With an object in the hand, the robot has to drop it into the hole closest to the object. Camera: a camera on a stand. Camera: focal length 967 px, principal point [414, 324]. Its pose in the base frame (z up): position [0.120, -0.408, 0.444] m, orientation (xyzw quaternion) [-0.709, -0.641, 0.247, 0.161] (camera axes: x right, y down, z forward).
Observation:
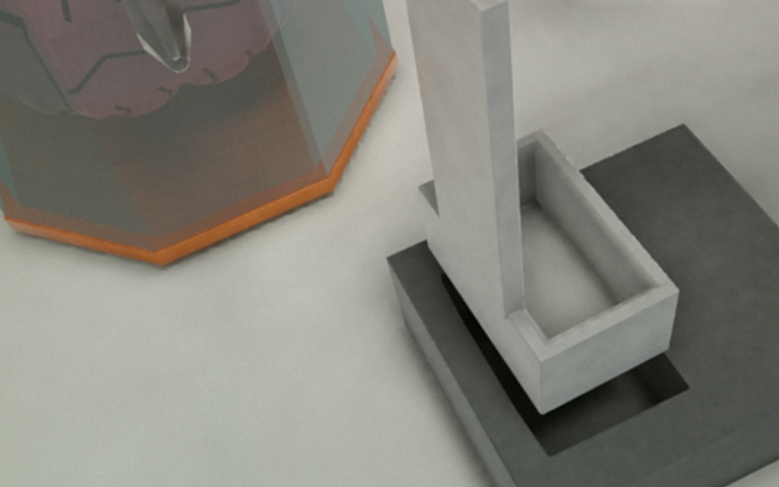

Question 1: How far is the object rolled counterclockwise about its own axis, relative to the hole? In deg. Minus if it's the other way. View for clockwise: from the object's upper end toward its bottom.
2
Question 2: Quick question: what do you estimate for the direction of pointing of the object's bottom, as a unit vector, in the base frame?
[-0.01, -0.02, -1.00]
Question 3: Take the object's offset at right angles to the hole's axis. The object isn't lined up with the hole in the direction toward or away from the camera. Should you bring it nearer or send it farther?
Nearer
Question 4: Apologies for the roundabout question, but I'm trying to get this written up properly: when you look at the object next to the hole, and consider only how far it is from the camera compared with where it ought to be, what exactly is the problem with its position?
It's too far from the camera
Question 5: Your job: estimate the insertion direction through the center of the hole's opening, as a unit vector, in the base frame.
[0.00, 0.00, -1.00]
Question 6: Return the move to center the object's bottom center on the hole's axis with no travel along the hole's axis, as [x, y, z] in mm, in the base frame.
[2.6, 1.7, 0.0]
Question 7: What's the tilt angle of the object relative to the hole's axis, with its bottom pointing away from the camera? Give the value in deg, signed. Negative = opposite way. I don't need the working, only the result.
0
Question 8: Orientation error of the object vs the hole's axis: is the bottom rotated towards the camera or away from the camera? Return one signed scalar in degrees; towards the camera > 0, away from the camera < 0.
0
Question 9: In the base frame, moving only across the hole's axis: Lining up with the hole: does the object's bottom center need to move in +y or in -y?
+y
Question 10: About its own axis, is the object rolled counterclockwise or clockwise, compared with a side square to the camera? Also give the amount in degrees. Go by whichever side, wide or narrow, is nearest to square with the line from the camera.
Counterclockwise, 30°
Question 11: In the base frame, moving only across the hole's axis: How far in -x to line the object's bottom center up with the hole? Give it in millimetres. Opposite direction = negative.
-3
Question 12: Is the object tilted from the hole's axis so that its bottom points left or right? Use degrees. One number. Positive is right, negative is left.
-1
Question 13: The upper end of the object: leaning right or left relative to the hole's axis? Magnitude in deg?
Right, 1°
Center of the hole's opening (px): [555, 329]
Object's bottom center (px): [542, 295]
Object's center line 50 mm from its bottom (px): [537, 61]
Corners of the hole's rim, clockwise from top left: [436, 276], [564, 217], [690, 388], [545, 459]
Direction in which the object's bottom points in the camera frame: [0.12, 0.54, 0.83]
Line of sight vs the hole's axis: 33°
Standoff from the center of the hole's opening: 7 mm
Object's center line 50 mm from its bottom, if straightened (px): [528, 60]
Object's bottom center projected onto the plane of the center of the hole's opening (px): [543, 317]
